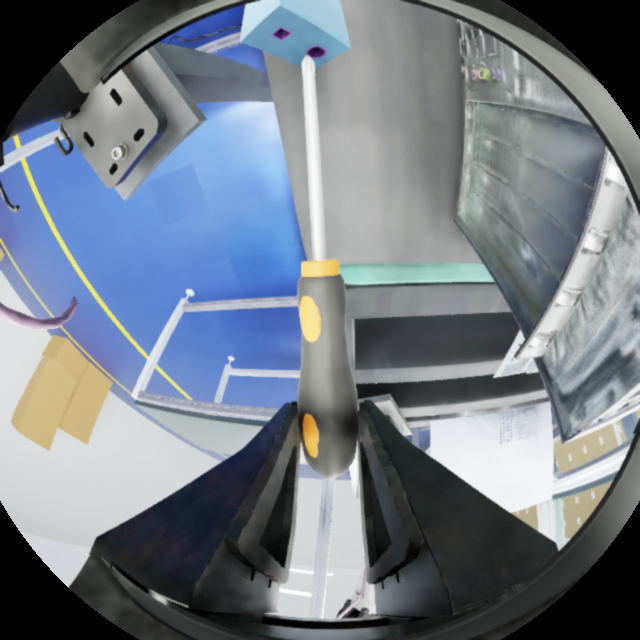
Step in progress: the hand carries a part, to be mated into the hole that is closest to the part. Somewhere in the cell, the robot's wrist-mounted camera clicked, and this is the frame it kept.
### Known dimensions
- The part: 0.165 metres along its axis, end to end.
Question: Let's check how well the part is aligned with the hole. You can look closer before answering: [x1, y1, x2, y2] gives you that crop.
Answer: [270, 30, 370, 130]
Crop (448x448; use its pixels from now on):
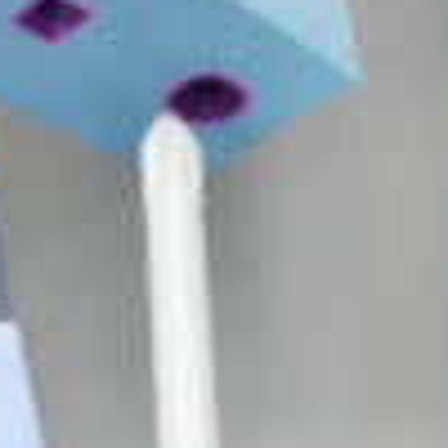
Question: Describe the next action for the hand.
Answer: Shift the part 3.3 mm right. Then slide it straight in.
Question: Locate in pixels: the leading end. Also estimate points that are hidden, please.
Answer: [168, 119]
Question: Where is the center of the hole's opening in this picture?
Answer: [207, 100]
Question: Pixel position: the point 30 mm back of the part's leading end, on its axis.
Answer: [184, 383]
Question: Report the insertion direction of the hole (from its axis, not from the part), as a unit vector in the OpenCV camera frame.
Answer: [-0.06, -0.97, -0.23]
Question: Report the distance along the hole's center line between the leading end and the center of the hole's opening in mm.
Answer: 2.1 mm
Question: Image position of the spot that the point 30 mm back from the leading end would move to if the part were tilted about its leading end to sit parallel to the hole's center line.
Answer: [187, 379]
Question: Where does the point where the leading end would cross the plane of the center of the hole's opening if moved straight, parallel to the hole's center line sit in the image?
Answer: [167, 105]
